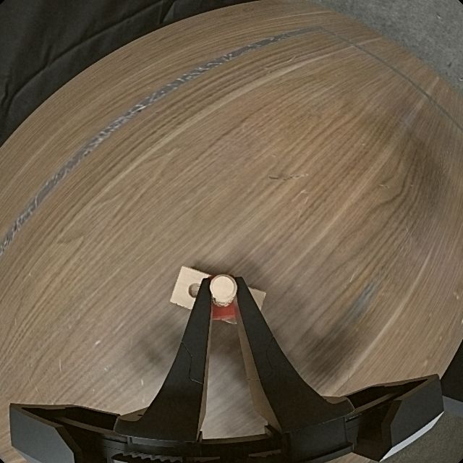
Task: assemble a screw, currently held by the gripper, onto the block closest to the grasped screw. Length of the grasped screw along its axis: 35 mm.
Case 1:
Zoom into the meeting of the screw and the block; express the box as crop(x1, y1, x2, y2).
crop(130, 190, 330, 390)
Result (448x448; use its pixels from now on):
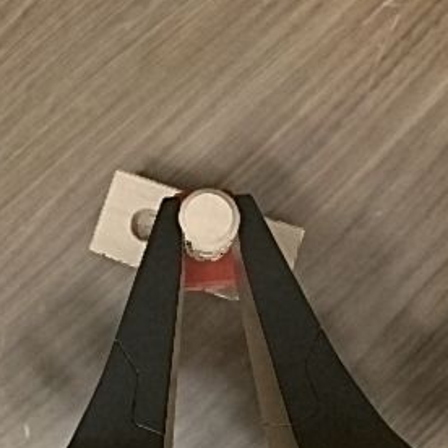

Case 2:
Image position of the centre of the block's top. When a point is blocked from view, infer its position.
(194, 241)

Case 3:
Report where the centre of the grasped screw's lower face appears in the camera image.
(205, 245)

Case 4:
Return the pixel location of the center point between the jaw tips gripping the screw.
(201, 204)

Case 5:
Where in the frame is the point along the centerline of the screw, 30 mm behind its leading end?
(209, 220)

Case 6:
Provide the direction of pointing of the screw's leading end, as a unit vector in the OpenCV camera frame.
[-0.07, 0.46, 0.88]

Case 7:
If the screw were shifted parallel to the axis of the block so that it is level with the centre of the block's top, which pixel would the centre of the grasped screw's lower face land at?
(208, 245)

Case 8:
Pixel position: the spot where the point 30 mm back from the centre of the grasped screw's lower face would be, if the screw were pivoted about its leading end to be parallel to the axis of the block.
(193, 246)

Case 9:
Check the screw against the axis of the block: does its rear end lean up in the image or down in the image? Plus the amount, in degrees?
Up, 10°

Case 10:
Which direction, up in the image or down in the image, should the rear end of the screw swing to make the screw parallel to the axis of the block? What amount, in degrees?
Down, 10°

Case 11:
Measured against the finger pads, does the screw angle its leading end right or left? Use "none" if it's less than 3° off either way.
none

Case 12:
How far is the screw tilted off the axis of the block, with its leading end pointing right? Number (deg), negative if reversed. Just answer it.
-6

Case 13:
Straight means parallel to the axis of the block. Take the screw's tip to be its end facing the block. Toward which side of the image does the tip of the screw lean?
Left

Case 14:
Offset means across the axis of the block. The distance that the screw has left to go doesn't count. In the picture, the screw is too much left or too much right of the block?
Too much right
